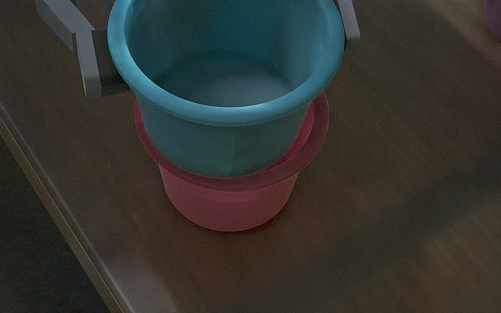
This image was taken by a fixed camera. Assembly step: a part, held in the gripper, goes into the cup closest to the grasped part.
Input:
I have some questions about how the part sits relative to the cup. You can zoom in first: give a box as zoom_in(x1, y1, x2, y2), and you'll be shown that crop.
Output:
zoom_in(50, 0, 350, 300)
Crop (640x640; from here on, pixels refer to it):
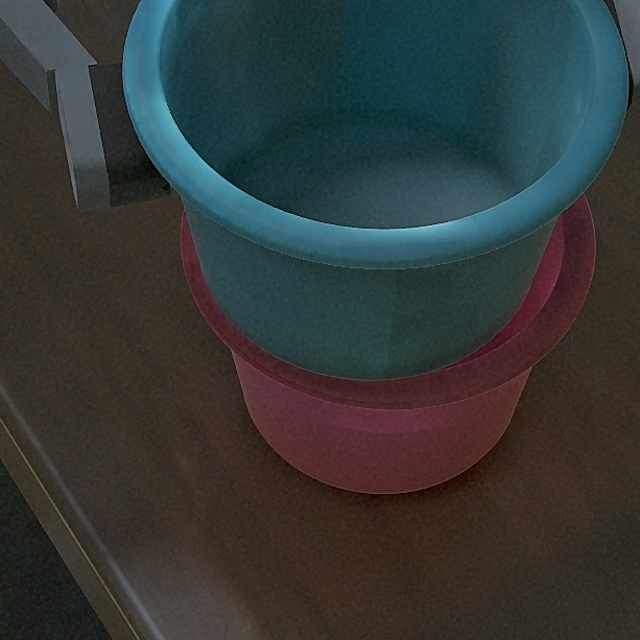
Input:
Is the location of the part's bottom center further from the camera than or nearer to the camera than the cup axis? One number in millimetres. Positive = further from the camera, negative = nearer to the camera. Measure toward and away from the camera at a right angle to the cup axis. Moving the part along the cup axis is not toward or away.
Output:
-5.4
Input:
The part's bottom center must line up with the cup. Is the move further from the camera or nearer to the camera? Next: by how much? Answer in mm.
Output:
Further, 5.4 mm
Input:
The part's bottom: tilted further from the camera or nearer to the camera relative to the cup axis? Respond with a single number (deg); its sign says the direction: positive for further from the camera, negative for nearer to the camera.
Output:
0
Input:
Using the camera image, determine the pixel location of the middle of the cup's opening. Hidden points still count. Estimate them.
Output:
[389, 227]
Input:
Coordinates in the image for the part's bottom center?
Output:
[368, 242]
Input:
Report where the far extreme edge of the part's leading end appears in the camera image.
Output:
[374, 114]
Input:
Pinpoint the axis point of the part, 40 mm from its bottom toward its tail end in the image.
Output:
[376, 82]
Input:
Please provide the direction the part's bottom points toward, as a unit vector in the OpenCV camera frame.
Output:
[-0.06, 0.57, 0.82]
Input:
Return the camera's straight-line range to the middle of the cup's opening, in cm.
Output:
33.2 cm
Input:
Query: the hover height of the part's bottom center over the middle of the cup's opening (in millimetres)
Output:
2.4 mm
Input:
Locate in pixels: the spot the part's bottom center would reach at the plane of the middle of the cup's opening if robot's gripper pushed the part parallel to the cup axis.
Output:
[367, 251]
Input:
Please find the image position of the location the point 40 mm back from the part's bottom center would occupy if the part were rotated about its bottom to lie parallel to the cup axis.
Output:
[374, 81]
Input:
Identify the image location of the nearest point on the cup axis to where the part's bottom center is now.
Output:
[389, 218]
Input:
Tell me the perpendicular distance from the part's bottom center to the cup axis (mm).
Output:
6.4 mm
